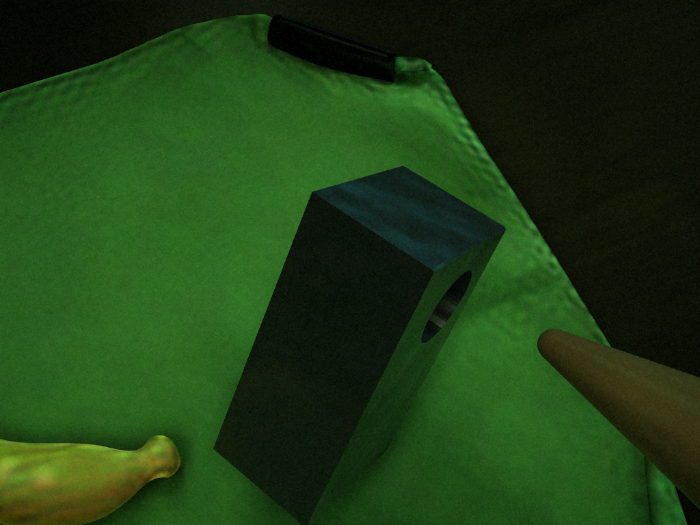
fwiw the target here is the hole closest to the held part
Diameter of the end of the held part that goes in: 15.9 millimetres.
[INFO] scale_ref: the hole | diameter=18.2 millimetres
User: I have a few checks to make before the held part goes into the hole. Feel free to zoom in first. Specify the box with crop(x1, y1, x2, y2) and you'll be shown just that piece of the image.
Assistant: crop(290, 115, 700, 525)
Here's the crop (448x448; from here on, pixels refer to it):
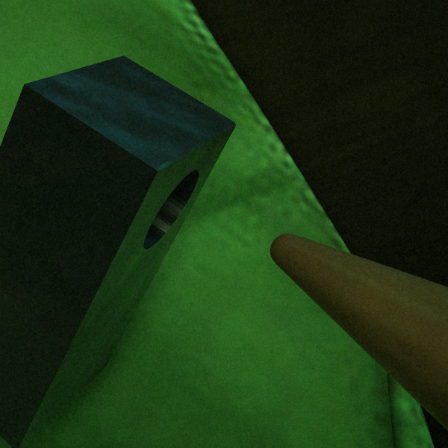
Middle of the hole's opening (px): (171, 209)
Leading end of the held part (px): (273, 241)
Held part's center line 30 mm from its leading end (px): (427, 338)
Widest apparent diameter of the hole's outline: 95 px
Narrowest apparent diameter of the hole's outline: 19 px
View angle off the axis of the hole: 78°
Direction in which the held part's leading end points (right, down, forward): [-0.77, -0.50, 0.39]
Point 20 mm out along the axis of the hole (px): (261, 269)
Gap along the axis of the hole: 19 mm
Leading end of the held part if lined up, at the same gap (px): (256, 266)
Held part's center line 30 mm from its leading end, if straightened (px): (424, 340)
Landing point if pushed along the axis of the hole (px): (186, 185)
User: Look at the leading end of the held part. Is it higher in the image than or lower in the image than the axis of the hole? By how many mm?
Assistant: Higher, 5 mm
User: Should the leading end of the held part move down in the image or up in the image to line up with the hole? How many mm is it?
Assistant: Down, 5 mm
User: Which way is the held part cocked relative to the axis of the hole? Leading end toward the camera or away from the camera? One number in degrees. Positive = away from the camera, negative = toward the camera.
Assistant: +4
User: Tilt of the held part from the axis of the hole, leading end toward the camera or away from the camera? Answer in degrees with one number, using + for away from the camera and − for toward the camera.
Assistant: +4
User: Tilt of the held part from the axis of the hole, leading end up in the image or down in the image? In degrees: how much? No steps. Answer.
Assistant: Down, 1°
